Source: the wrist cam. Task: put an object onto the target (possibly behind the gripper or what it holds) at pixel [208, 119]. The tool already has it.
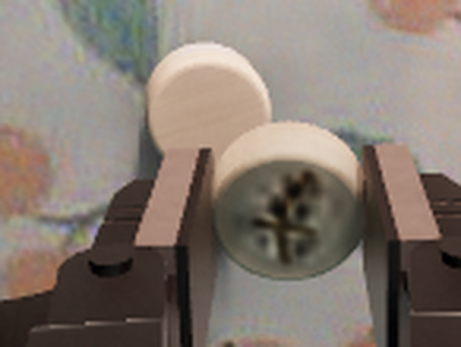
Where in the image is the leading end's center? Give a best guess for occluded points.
(288, 184)

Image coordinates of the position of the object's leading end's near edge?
(275, 119)

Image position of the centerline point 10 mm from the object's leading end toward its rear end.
(288, 220)

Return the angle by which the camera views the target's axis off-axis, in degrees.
16.3

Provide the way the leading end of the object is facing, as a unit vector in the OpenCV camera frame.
[0.01, -0.42, 0.91]

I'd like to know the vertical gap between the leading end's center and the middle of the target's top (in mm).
37.8

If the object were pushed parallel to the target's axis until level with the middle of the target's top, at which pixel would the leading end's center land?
(269, 118)

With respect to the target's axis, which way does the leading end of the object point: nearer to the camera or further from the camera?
nearer
